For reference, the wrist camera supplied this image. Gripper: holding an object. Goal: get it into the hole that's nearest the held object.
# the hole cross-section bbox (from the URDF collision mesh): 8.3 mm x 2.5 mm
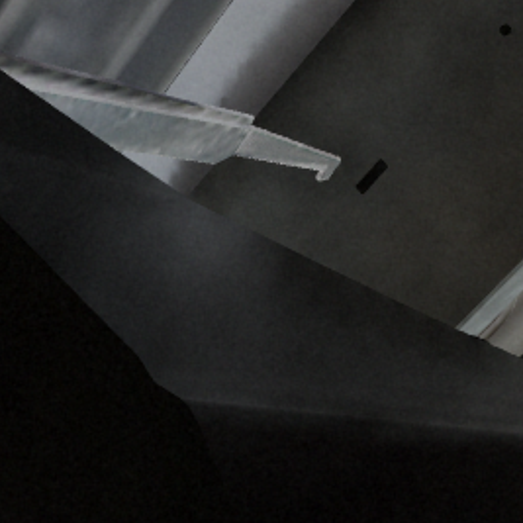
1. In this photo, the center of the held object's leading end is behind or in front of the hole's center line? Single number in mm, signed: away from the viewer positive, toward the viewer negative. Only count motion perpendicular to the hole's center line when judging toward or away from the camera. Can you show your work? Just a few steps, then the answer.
Leading end at x=334, y=169, hole at x=371, y=176
Gap along the axis ≈ 10.8 mm
Pushed straight in, it lands at x=358, y=173
Its miss has a component of 13.7 px away from the viewer
Scale that way ≈ 4.41 px/mm
Offset = 13.7 / 4.41 = 3.1 mm
Answer: 3.1
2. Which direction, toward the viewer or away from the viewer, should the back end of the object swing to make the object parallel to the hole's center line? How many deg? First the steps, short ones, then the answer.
Leading end at x=334, y=169
50 mm back along its center line: x=176, y=138
If it were straight, that would be at x=189, y=141
The difference has a component of 13.9 px away from the viewer
At about 4.96 px/mm, that's 13.9 / 4.96 = 2.8 mm
Its back end leans asin(2.8 / 50) = 3° that way, so its leading end points toward the viewer
Answer: 3° toward
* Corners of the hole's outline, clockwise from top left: x=380, y=158, x=388, y=166, x=362, y=195, x=354, y=186
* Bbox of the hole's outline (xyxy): [354, 158, 388, 195]
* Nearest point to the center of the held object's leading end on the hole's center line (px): x=348, y=172
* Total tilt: 3°
